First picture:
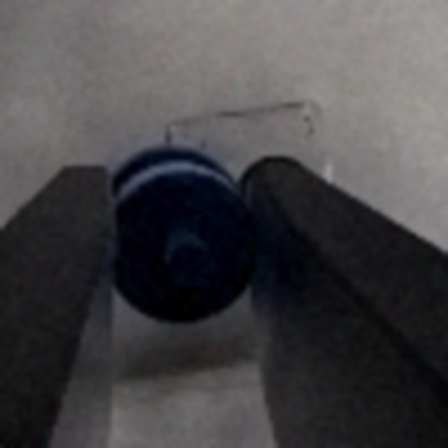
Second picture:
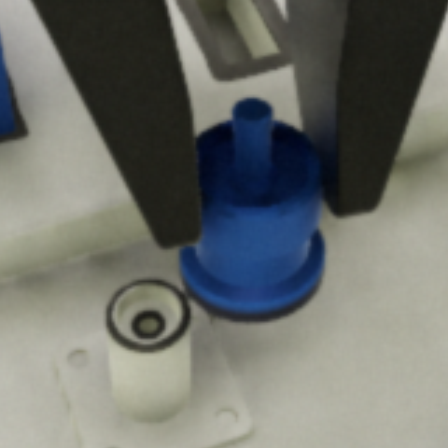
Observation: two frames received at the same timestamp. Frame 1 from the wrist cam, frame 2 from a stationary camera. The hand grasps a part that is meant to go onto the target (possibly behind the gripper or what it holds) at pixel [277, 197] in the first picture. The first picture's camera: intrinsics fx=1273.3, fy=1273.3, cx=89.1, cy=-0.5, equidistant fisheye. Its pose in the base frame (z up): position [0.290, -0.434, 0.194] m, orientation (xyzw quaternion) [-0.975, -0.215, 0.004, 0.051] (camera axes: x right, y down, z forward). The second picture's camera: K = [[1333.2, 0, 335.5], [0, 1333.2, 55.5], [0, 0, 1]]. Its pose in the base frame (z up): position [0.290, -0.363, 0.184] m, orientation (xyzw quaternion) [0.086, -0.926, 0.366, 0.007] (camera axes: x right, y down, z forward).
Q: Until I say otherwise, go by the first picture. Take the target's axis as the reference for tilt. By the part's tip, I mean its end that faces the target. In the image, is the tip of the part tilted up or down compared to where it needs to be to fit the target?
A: up

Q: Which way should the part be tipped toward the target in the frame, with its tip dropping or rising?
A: dropping

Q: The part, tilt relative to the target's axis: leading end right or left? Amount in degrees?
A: 0°

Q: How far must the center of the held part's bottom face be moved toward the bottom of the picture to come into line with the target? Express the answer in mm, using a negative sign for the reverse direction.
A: -1.8

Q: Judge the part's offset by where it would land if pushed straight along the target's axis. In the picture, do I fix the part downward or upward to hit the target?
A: Fix it upward in the picture.
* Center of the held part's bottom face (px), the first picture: (168, 218)
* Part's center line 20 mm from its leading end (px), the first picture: (188, 261)
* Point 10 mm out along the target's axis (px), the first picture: (295, 203)
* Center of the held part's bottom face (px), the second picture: (252, 267)
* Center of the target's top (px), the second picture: (147, 312)
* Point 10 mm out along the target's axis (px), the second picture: (144, 255)
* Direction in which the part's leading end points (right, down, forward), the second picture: [-0.04, 0.75, 0.66]
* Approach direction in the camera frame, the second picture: [-0.08, 0.68, 0.73]
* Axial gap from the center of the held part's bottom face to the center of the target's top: 1.6 mm
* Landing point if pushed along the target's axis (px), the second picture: (251, 276)
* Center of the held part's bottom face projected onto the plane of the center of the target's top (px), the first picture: (167, 217)

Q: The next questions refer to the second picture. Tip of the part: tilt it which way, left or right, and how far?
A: 2° to the left

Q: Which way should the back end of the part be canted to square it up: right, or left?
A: It should be canted right.
